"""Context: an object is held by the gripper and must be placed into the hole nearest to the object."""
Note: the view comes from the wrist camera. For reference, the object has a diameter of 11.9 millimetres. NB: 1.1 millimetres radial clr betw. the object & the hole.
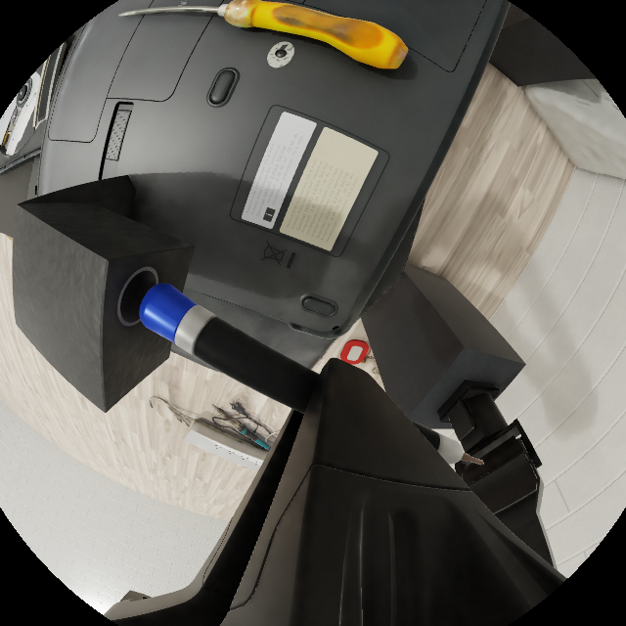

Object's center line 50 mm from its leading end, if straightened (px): (342, 390)
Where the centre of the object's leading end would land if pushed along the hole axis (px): (139, 294)
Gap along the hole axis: 4 mm
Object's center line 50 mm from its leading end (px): (332, 404)
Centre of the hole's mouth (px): (139, 296)
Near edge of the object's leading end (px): (141, 295)
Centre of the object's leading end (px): (151, 301)

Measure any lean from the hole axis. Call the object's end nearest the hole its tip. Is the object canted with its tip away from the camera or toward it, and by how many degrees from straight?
Tip toward the camera, 3.0°

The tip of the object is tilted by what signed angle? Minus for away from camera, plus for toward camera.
+3.0°
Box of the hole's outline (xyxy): [120, 270, 156, 322]

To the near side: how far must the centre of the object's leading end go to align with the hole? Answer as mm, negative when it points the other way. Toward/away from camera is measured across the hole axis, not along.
-1
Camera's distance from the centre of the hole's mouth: 6.8 cm
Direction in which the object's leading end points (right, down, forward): [-0.87, -0.48, -0.09]

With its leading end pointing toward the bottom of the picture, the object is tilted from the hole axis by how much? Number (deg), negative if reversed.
-4.4
